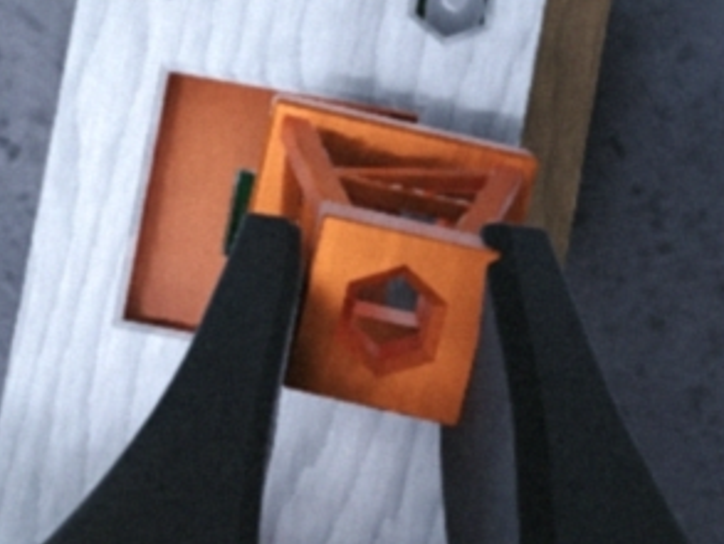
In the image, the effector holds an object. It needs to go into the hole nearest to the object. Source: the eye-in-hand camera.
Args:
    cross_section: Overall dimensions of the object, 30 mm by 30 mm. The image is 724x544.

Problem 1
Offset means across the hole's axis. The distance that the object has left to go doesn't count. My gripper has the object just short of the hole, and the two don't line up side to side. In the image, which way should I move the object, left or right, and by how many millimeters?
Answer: Left, 12.6 mm
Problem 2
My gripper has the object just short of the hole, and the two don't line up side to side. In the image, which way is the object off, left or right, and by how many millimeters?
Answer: Right, 12.6 mm
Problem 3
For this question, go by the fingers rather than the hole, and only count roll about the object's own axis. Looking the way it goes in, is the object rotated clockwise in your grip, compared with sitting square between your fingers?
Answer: Yes
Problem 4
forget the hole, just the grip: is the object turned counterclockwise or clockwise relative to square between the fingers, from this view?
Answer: clockwise
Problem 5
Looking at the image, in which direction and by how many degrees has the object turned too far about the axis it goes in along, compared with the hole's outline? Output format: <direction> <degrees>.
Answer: clockwise 3
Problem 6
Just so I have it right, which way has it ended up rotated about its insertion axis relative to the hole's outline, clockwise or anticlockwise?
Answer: Clockwise
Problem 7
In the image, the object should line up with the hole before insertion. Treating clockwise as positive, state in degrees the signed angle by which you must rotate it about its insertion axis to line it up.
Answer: -3°
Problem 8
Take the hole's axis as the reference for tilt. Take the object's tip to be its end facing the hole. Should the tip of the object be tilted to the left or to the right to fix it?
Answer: The tip should be tilted to the right.
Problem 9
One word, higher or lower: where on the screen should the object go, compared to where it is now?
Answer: higher
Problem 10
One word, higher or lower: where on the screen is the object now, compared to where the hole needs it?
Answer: lower
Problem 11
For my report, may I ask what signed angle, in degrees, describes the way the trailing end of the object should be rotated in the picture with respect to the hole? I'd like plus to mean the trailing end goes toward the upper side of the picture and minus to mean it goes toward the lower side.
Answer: +12°
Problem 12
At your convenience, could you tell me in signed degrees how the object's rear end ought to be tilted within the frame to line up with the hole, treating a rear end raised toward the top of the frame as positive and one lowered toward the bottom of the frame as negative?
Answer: +12°
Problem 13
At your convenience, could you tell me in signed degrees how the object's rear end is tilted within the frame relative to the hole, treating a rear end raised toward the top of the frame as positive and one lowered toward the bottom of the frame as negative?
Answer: -12°
